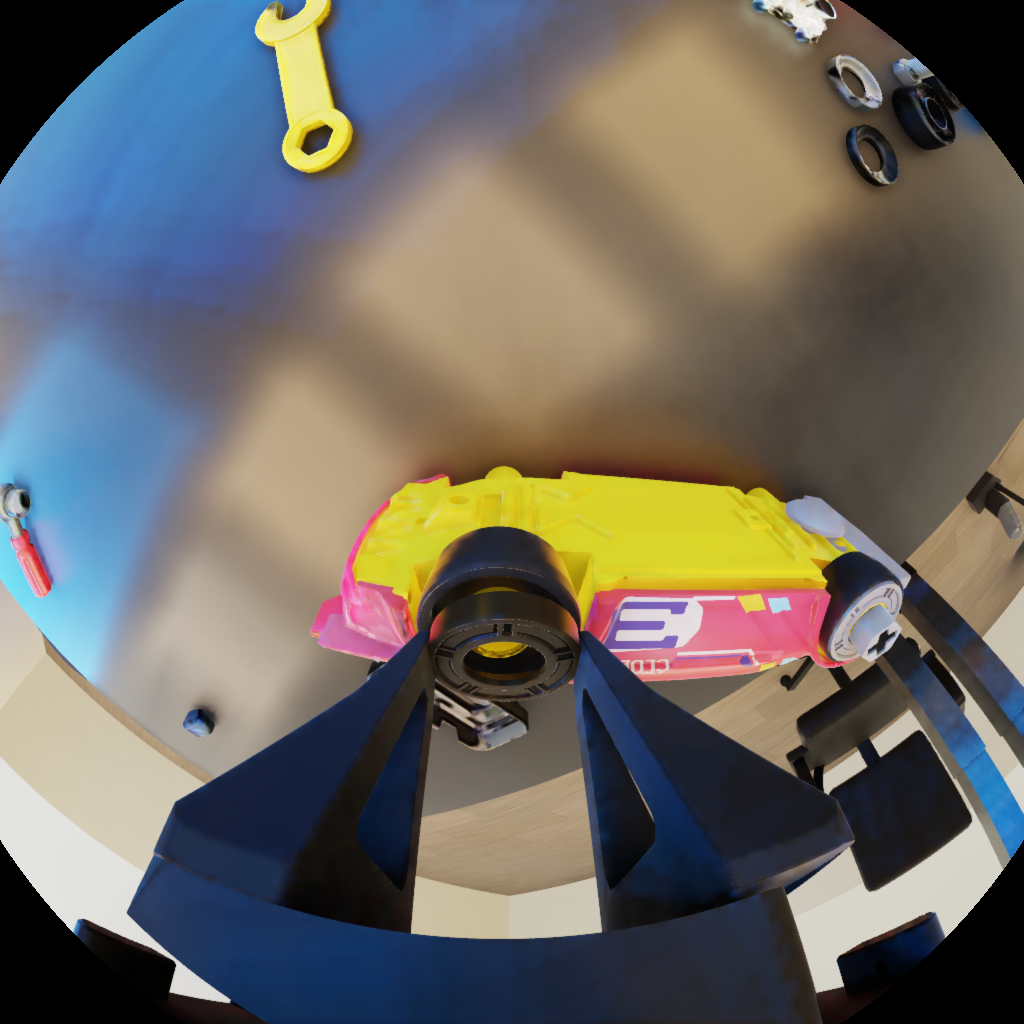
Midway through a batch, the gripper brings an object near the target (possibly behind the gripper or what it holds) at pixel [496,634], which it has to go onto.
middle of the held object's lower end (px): [504, 639]
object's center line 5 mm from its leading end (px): [504, 655]
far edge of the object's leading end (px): [502, 676]
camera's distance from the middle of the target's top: 11.9 cm
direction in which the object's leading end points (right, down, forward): [-0.01, -0.60, 0.80]
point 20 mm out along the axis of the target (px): [494, 689]
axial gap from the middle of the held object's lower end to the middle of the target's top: 7 mm
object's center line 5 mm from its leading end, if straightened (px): [503, 652]
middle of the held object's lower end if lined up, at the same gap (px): [496, 651]
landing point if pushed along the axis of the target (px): [504, 622]
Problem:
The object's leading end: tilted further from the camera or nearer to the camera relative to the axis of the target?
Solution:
nearer
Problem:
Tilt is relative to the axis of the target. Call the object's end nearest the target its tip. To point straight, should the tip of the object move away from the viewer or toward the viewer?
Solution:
away
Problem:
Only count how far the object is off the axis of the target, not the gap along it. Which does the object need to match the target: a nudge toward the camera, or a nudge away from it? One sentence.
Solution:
It needs a nudge away from the camera.
